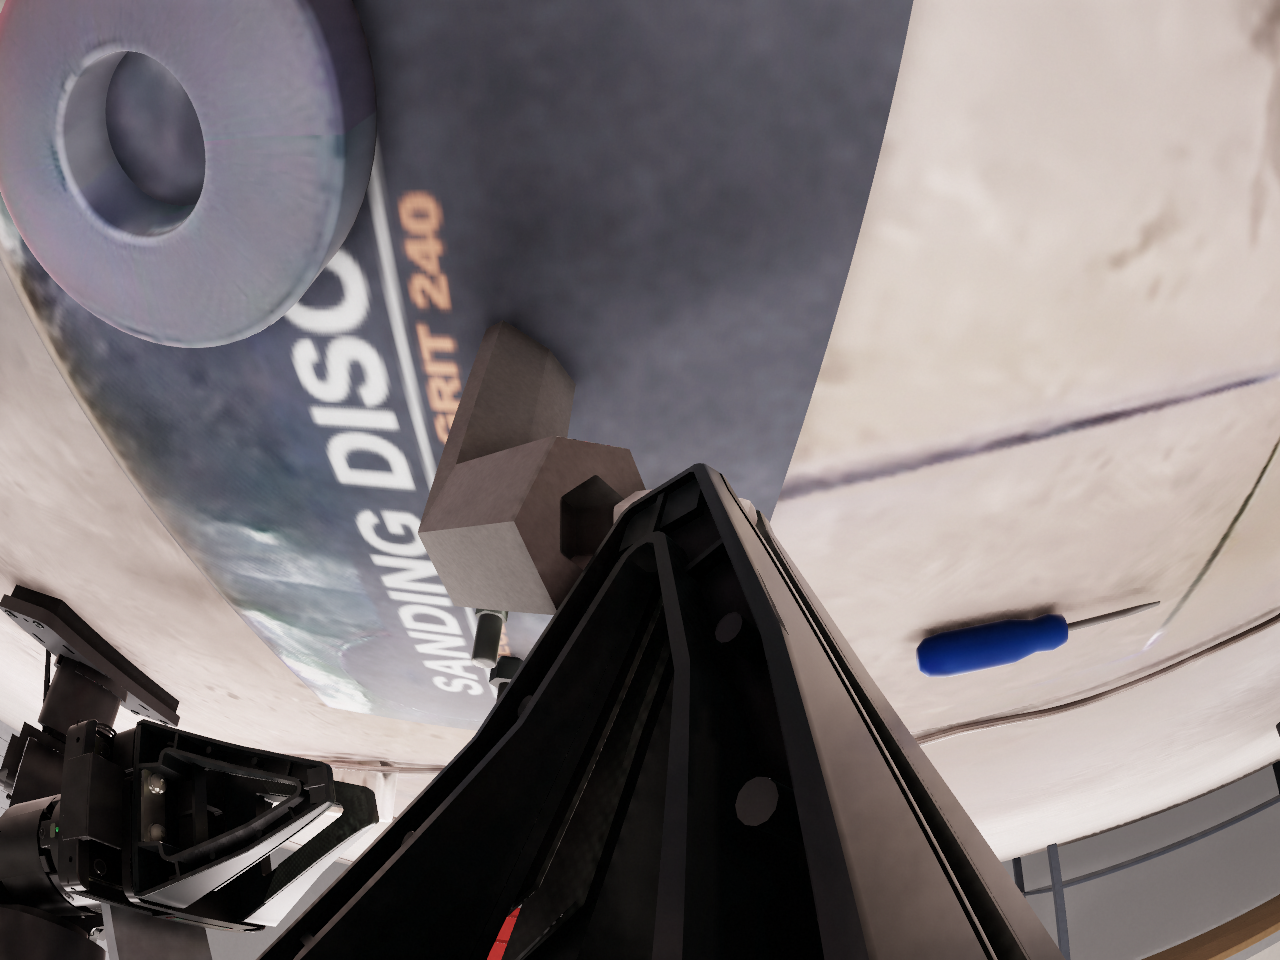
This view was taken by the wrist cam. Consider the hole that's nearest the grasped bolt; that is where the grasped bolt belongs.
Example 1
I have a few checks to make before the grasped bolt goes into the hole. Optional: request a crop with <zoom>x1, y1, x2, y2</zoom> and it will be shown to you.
<zoom>470, 410, 700, 640</zoom>
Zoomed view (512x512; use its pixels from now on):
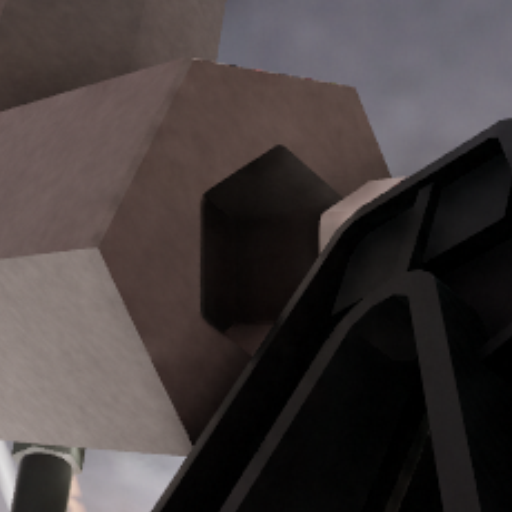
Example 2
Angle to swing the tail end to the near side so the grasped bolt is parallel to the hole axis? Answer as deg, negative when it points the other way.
-0.8
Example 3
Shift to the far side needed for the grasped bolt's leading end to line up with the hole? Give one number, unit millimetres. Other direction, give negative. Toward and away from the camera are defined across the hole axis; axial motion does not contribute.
-6.6
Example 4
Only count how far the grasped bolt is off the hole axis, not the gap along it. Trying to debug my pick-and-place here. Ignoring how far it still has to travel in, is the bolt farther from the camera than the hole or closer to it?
Farther
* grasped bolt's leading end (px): (363, 260)
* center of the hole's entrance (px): (280, 258)
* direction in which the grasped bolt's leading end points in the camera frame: [-0.70, 0.10, 0.71]
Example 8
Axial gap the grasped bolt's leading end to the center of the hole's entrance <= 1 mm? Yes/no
yes
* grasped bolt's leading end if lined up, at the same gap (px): (283, 258)
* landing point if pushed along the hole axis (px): (360, 260)
